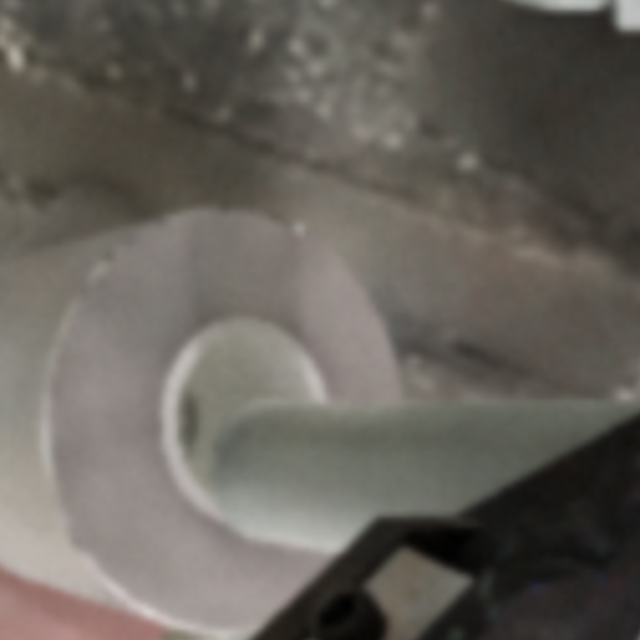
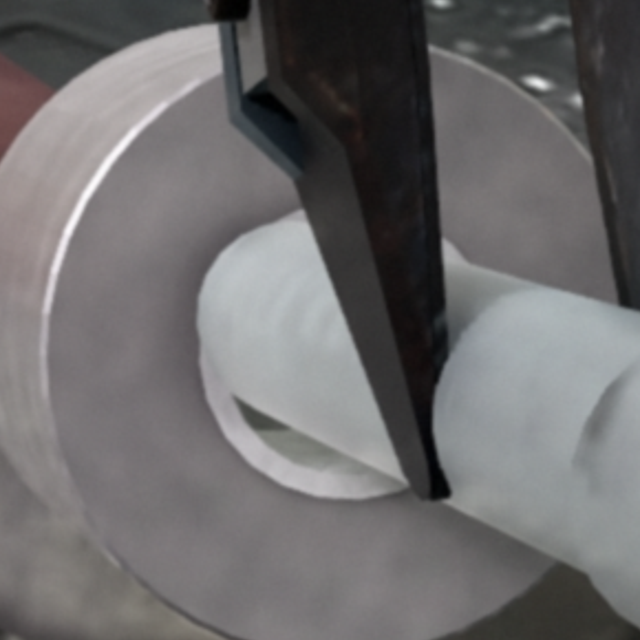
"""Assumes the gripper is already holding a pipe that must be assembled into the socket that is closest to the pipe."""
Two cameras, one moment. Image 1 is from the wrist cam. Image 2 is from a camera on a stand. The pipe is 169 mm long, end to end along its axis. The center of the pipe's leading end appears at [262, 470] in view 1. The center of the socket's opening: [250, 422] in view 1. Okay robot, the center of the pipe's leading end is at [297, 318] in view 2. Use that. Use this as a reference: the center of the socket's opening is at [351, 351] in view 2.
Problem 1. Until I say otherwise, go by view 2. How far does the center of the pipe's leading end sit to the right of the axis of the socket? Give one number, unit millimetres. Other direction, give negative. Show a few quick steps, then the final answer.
Leading end at [297, 318], socket at [351, 351]
Gap along the axis ≈ 2.2 mm
Pushed straight in, it lands at [292, 316]
Its miss has a component of 59.0 px to the left
Scale that way ≈ 9.35 px/mm
Offset = 59.0 / 9.35 = 6.3 mm
=> -6.3
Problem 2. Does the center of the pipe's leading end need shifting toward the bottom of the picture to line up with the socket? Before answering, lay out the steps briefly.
Leading end at [297, 318], socket at [351, 351]
Gap along the axis ≈ 2.2 mm
Pushed straight in, it lands at [292, 316]
Its miss has a component of 35.9 px toward the top of the picture
Scale that way ≈ 9.57 px/mm
Offset = 35.9 / 9.57 = 3.8 mm
=> Yes
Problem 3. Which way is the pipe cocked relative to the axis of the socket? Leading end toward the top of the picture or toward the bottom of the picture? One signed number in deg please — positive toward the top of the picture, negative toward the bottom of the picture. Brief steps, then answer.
Leading end at [297, 318]
50 mm back along its center line: [432, 369]
If it were straight, that would be at [424, 371]
The difference has a component of 1.1 px toward the top of the picture
At about 10.91 px/mm, that's 1.1 / 10.91 = 0.1 mm
Its back end leans asin(0.1 / 50) = 0° that way
=> 0
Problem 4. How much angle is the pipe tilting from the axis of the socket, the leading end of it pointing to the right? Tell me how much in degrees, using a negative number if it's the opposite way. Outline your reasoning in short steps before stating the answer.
Leading end at [297, 318]
50 mm back along its center line: [432, 369]
If it were straight, that would be at [424, 371]
The difference has a component of 8.8 px to the right
At about 10.61 px/mm, that's 8.8 / 10.61 = 0.8 mm
Its back end leans asin(0.8 / 50) = 1° that way, so its leading end points to the left
=> -1
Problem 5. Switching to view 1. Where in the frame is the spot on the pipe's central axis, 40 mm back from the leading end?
[440, 483]
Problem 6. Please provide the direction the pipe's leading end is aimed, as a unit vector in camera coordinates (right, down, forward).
[-0.68, -0.03, 0.74]
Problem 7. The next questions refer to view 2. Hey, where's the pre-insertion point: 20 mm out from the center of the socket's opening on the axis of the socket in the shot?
[400, 371]
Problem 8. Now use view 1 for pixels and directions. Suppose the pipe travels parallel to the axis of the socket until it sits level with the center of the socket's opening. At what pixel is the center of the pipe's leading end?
[254, 469]
